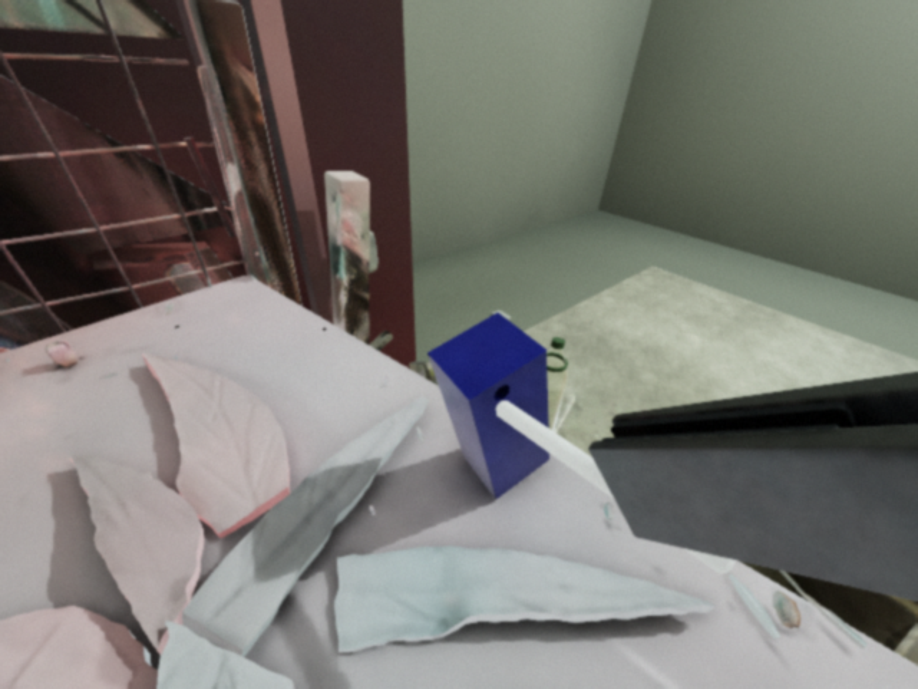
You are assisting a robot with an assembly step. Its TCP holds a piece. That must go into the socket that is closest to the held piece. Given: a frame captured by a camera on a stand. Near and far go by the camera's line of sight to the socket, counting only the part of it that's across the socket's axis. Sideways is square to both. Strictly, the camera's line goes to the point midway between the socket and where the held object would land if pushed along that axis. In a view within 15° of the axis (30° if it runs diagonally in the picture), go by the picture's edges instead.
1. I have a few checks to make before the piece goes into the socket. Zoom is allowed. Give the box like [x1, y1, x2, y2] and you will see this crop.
[440, 350, 590, 500]
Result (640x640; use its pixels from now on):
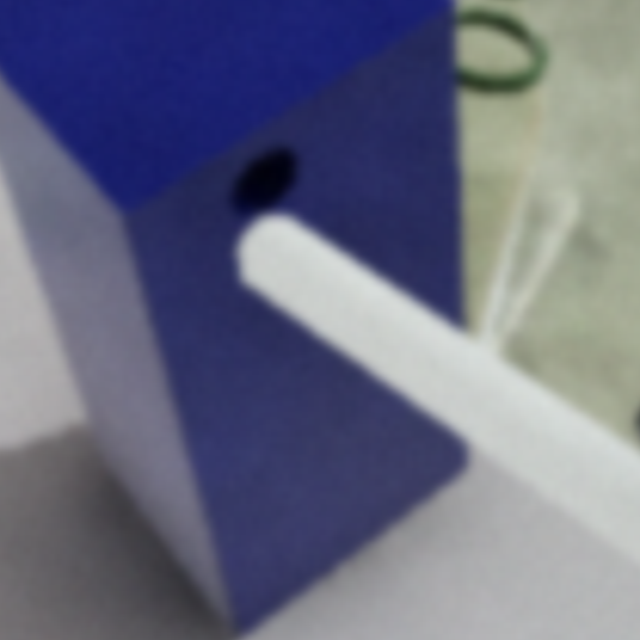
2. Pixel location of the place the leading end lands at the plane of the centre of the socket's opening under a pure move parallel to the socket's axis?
[227, 213]
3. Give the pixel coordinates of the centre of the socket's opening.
[264, 182]
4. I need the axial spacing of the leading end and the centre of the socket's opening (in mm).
3.7 mm
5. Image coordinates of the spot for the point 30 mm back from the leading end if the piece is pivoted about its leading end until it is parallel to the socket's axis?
[486, 484]
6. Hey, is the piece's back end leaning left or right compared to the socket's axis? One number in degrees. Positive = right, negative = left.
11
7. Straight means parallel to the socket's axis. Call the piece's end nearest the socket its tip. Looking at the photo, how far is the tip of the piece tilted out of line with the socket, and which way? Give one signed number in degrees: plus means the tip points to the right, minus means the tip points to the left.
-11°
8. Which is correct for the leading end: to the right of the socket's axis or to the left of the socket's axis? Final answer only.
Left
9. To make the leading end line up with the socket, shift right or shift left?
Right
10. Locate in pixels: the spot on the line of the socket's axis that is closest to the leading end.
[289, 207]
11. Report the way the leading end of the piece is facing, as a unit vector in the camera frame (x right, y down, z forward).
[-0.71, -0.44, 0.54]
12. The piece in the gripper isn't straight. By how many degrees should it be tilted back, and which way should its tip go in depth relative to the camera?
9°, tip away from the camera
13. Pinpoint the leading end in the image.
[252, 238]
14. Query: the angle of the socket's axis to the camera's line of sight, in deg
58 deg
